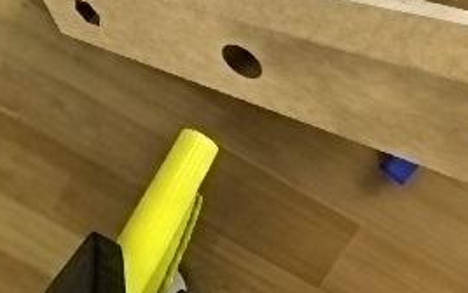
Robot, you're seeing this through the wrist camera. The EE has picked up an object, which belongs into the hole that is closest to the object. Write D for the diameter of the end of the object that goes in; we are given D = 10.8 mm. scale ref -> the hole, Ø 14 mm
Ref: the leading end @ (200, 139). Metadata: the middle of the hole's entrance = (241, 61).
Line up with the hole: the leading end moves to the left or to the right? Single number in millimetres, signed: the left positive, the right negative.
4.1
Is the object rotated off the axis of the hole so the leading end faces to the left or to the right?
Left
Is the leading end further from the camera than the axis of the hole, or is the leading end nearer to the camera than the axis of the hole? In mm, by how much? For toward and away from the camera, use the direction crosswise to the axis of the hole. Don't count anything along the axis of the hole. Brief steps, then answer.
Leading end at (200, 139), hole at (241, 61)
Gap along the axis ≈ 31.0 mm
Pushed straight in, it lands at (260, 60)
Its miss has a component of 11.6 px nearer to the camera
Scale that way ≈ 1.78 px/mm
Offset = 11.6 / 1.78 = 6.5 mm
Answer: Nearer, 6.5 mm
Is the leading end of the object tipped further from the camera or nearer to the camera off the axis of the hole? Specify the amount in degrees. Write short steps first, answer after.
If it were straight, the object would be seen about 67° from end-on
It's seen about 73° from end-on
Its tail end leans 73 - 67 = 6° further from the camera, so its leading end points nearer to the camera
Answer: Nearer, 6°
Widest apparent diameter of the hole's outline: 47 px
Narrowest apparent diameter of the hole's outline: 24 px
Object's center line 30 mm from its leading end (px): (142, 244)
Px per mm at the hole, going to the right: 3.3
